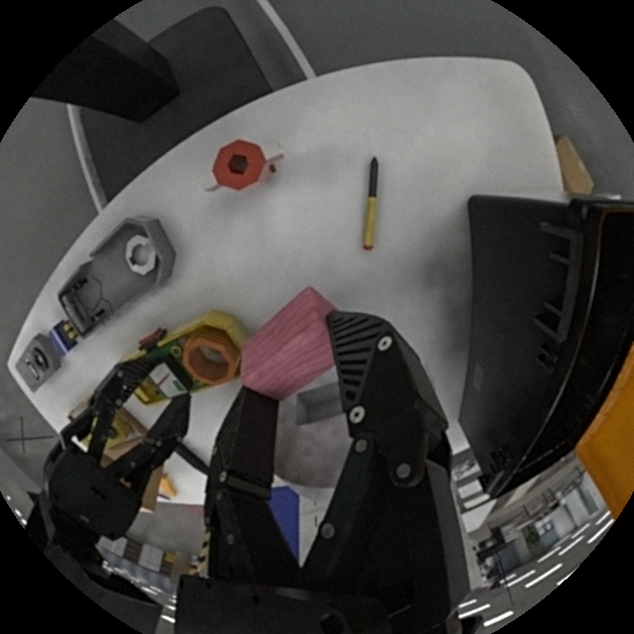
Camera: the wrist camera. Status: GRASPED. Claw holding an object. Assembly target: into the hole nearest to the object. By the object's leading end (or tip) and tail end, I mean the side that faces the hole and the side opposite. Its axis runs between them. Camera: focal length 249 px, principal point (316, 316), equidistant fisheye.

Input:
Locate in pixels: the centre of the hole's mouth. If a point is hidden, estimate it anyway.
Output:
(336, 397)
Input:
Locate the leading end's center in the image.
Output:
(312, 359)
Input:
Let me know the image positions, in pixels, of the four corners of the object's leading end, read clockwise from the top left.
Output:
(277, 364), (344, 313), (359, 351), (281, 403)
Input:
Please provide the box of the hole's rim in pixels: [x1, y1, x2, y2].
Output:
[295, 368, 384, 426]
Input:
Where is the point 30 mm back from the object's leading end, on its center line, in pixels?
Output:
(277, 337)
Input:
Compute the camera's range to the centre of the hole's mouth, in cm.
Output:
18.8 cm
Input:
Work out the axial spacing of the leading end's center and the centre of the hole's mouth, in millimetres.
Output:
41 mm
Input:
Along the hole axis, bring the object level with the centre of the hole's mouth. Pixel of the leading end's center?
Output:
(333, 399)
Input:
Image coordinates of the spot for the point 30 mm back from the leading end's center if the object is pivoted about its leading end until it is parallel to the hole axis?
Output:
(293, 321)
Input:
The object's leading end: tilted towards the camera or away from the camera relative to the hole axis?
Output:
Away
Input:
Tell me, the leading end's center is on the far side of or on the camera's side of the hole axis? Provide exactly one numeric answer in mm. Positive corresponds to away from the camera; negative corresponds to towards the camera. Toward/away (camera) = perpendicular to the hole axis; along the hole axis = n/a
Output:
-1
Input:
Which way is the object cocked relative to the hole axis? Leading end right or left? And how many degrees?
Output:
Right, 24 degrees
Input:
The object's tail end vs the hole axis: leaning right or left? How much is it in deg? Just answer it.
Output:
Left, 24 degrees
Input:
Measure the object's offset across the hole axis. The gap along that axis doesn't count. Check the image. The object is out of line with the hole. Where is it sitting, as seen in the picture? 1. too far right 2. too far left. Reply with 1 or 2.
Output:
2
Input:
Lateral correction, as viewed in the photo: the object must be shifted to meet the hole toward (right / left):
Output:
Right
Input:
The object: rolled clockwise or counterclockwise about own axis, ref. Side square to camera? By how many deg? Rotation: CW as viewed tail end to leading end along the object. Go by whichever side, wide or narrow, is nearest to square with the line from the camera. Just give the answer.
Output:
Clockwise, 34 degrees
